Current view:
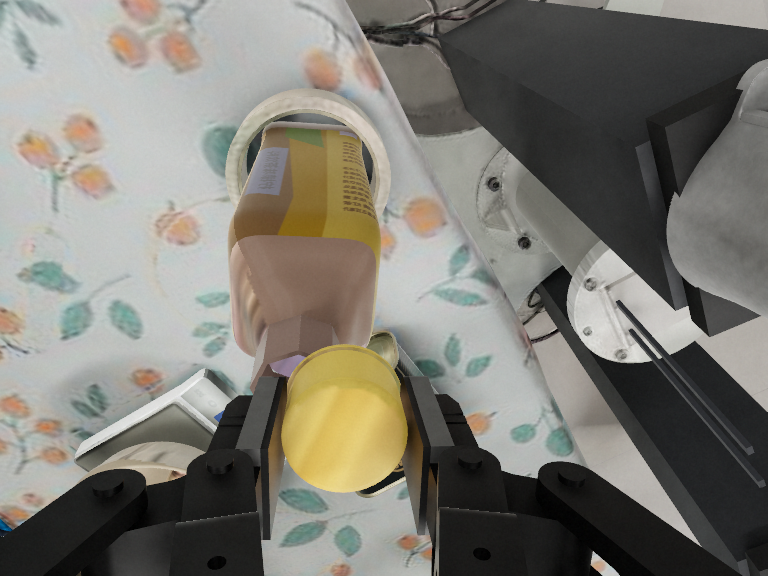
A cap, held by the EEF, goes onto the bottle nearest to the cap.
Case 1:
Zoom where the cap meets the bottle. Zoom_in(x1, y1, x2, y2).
zoom_in(210, 280, 480, 550)
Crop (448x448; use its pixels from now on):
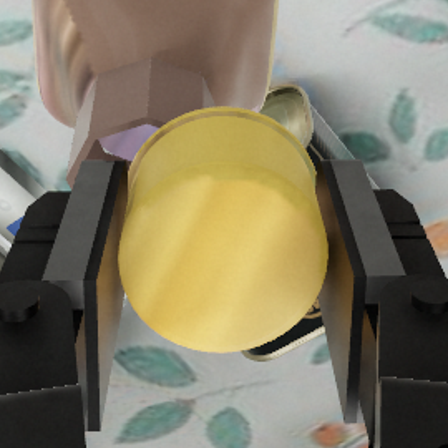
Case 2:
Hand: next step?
Swing the cap's tail end 15° farther from the camera, pivoting on its leading end. Move the cap 13 mm left. Then guide it straight on.
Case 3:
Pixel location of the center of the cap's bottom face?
[222, 197]
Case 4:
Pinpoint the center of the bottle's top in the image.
[145, 180]
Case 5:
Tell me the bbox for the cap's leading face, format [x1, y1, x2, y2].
[123, 105, 318, 285]
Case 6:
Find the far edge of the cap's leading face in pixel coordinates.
[219, 285]
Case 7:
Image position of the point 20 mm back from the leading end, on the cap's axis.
[223, 257]
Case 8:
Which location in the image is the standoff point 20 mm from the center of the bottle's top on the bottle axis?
[140, 265]
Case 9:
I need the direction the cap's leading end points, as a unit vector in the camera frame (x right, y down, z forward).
[-0.08, -0.24, 0.97]
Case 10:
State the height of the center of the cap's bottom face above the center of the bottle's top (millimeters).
6 mm
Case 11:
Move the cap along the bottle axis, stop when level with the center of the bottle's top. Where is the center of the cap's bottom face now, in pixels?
[221, 176]
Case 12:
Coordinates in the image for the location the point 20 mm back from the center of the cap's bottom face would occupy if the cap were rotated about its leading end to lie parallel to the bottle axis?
[226, 287]
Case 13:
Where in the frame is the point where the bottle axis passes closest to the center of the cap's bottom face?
[144, 202]
